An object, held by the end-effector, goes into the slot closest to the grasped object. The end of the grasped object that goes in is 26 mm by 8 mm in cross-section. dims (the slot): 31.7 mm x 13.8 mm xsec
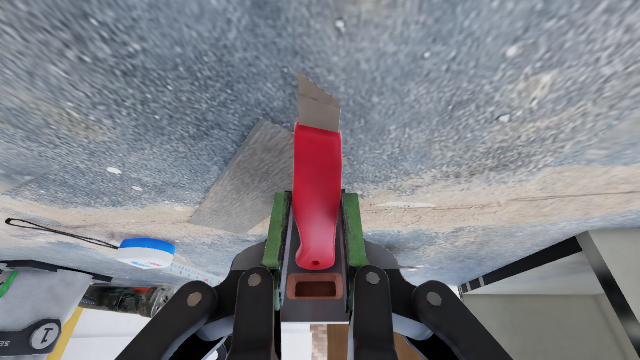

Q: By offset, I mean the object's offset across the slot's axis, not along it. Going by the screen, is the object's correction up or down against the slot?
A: The correction is down on the screen.

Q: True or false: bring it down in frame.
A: True

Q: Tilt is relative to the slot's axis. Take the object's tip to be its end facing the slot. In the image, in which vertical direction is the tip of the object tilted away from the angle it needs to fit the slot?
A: Down

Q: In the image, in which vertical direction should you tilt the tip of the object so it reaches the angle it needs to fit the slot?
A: Up
